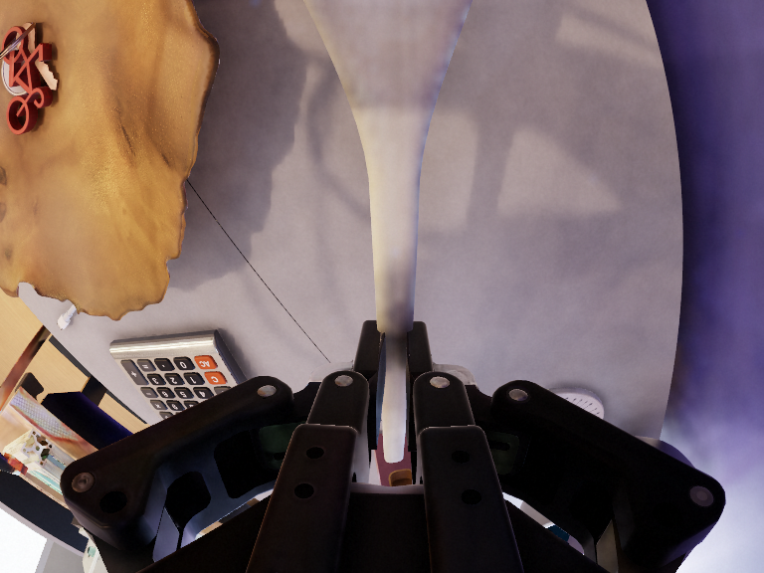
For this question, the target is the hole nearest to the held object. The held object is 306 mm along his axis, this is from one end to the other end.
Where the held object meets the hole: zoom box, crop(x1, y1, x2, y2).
crop(340, 410, 450, 520)
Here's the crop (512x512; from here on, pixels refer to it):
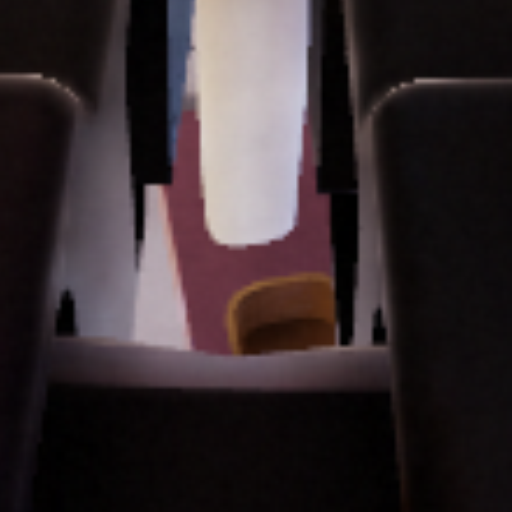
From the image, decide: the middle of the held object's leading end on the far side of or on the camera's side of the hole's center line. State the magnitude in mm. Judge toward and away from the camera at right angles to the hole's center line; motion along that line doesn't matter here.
camera's side, 3.1 mm
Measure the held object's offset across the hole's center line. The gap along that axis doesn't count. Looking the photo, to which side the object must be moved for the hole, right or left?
Right
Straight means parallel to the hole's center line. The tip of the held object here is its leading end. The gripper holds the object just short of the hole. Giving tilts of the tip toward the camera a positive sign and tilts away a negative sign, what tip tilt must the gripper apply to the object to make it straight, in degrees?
+6.8°
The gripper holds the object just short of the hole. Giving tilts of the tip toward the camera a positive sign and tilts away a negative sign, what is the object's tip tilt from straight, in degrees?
-6.8°
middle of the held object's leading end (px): (250, 215)
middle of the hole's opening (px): (292, 325)
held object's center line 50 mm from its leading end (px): (248, 44)
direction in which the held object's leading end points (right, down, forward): [0.03, 0.73, 0.69]
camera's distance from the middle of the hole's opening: 27.3 cm
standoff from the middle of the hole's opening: 41.8 mm
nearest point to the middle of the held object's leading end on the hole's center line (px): (295, 194)
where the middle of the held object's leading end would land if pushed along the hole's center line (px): (253, 343)
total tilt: 6.9 degrees
